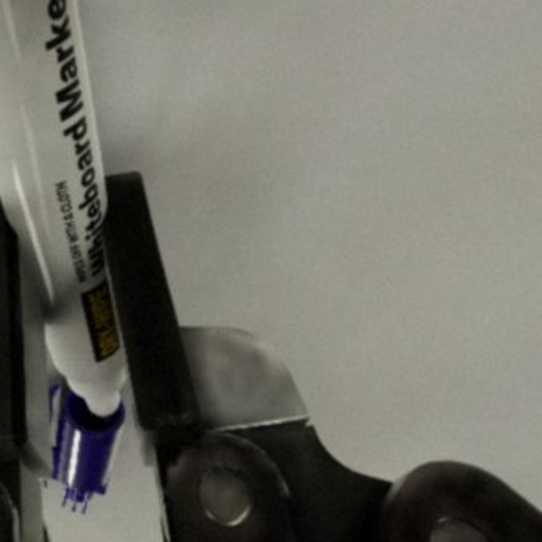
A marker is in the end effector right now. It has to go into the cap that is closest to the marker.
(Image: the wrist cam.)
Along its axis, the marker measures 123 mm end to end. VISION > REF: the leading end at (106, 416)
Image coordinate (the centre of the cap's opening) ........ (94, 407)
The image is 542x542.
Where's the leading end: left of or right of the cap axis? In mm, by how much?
3.2 mm right
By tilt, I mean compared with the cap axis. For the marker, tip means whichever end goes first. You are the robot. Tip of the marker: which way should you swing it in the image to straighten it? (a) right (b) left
b
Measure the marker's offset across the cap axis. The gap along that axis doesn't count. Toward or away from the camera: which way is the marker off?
Toward the camera
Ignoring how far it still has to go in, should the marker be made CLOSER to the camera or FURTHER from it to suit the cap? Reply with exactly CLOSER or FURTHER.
FURTHER
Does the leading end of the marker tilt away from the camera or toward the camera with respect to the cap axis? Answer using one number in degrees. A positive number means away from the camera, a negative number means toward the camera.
+10.8
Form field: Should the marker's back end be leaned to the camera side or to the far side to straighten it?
The back end should be leaned 10.8° to the far side.
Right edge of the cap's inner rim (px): (120, 414)
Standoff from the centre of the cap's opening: 8.4 mm
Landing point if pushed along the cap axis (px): (102, 437)
